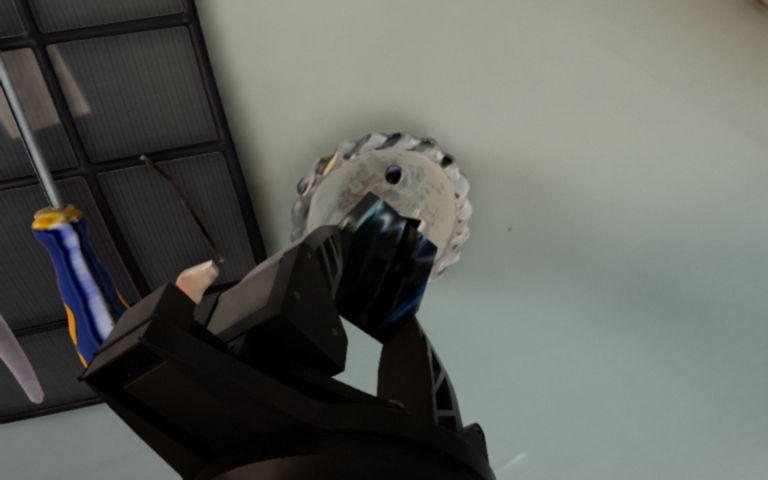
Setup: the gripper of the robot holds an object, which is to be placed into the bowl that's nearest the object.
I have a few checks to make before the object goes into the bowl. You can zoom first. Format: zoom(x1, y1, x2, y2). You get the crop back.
zoom(210, 70, 550, 410)
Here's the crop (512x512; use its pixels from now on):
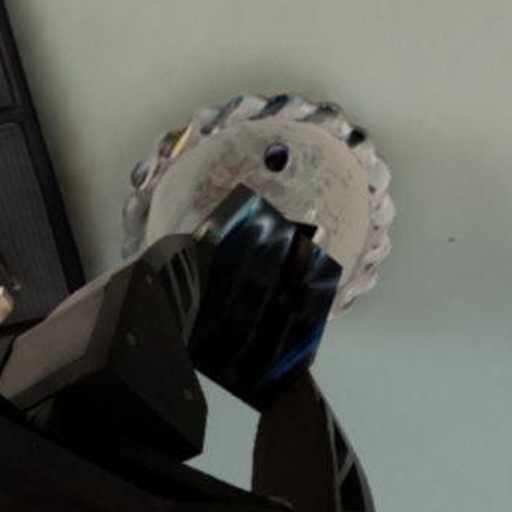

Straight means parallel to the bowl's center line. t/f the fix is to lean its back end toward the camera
false

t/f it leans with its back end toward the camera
true

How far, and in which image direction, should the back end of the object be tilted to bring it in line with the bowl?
13.5° to the left

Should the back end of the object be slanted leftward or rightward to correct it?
It should be slanted leftward.

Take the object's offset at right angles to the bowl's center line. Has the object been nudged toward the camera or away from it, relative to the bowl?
Away from it

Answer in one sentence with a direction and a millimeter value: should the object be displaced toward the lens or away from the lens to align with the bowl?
It should be displaced 1.8 mm toward the lens.

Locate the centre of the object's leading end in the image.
(242, 289)

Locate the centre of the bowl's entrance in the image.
(261, 232)

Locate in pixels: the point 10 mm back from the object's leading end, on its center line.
(254, 300)

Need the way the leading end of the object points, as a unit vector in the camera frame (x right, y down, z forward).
[-0.34, -0.26, 0.90]

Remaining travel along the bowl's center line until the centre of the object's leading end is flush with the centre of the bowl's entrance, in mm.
28.2 mm

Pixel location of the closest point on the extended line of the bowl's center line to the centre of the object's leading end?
(276, 272)

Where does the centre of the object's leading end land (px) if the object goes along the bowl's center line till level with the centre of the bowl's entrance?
(230, 247)
